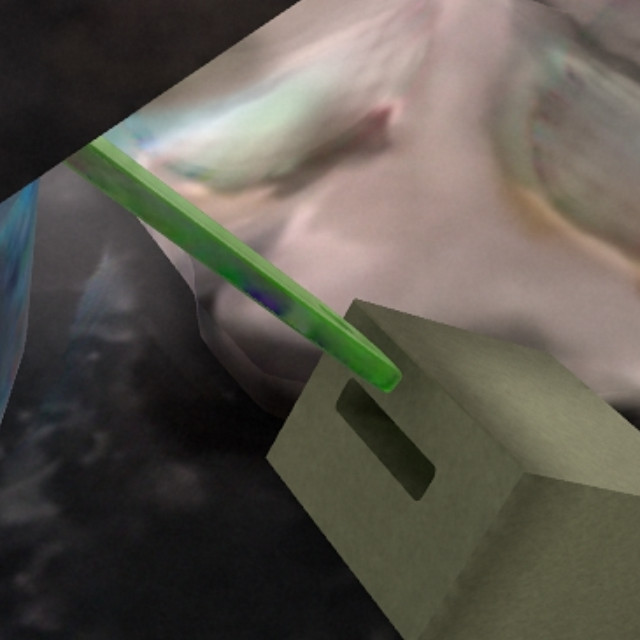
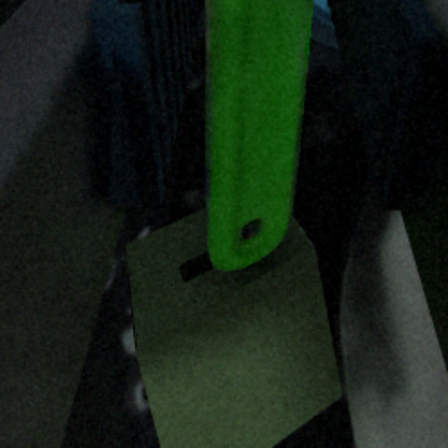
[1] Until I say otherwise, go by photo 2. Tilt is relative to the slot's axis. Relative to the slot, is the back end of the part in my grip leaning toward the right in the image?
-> Yes
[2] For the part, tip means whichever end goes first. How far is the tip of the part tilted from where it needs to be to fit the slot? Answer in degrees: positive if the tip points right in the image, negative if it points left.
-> -10°
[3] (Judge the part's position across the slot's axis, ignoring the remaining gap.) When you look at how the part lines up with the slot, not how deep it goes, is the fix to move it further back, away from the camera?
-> Yes
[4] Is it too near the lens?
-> Yes
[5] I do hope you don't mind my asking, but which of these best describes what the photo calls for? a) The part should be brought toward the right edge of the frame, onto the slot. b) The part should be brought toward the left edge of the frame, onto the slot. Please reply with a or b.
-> b
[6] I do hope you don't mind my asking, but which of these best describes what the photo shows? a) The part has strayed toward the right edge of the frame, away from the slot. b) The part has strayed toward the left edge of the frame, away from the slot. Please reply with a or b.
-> a
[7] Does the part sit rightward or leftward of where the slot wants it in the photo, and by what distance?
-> Rightward, 5.0 mm
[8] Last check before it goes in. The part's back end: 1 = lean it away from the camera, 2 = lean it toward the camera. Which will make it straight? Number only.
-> 1
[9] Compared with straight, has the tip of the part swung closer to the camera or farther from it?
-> farther
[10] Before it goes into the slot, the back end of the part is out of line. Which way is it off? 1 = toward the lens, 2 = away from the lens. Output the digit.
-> 1
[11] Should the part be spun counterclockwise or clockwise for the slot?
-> Clockwise
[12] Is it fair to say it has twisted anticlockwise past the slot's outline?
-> Yes
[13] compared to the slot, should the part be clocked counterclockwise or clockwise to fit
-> clockwise
